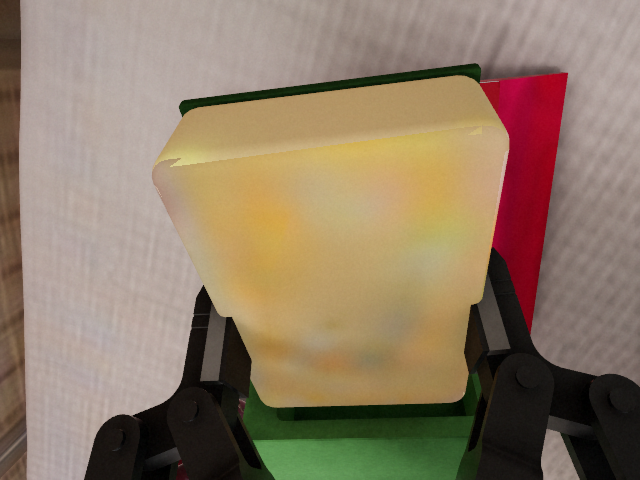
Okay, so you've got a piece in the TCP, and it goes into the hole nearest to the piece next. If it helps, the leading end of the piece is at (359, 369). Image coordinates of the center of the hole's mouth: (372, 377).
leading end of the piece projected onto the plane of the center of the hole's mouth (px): (361, 378)
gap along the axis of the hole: 6.8 mm

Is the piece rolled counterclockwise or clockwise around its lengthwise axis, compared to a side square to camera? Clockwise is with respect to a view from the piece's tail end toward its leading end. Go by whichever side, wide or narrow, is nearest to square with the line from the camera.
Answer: clockwise

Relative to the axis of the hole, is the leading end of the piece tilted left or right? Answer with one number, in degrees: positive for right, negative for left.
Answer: 0

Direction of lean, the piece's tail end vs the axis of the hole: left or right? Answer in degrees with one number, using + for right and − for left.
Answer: 0
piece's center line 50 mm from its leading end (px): (347, 284)
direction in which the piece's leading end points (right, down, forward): [0.14, 0.73, 0.67]

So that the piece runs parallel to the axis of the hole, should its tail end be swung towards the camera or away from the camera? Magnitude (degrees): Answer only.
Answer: away, 1°

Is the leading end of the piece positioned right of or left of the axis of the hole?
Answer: left
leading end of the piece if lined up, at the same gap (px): (371, 368)
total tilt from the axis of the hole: 1°
